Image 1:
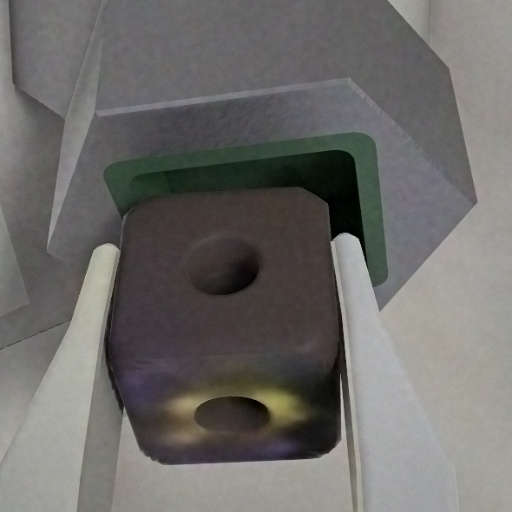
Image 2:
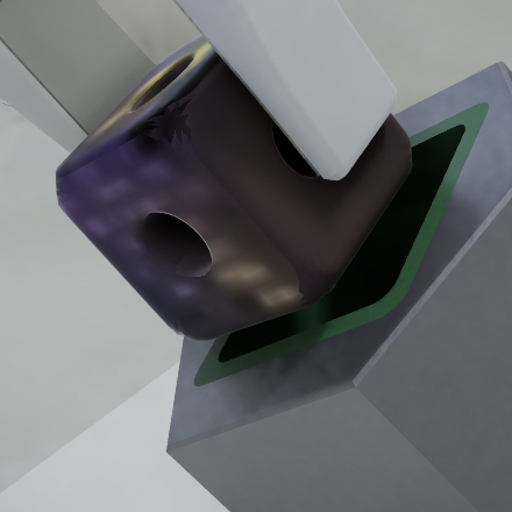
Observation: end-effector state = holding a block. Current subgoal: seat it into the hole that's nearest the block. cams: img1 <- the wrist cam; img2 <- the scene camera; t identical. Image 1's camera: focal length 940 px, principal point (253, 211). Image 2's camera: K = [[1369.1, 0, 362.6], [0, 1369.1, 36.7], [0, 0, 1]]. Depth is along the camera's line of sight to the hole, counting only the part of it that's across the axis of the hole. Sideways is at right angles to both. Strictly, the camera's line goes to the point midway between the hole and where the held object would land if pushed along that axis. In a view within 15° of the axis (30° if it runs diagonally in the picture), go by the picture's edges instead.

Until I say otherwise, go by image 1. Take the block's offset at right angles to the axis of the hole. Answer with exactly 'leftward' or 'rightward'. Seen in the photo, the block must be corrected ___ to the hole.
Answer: rightward

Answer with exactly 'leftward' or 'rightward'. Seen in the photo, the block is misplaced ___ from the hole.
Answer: leftward

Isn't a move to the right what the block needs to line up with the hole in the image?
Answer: Yes

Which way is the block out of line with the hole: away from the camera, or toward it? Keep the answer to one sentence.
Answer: It is out of line away from the camera.

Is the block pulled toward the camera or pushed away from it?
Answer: pushed

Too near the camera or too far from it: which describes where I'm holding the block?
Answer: Too far from it.

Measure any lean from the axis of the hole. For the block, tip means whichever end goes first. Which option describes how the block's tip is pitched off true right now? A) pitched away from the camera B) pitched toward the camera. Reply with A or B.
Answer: A

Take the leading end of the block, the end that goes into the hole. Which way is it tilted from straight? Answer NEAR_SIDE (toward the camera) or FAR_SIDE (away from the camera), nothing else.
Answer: FAR_SIDE

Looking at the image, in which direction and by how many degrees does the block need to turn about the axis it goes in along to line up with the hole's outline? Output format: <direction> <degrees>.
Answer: counterclockwise 5

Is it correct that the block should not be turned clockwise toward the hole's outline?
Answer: Yes
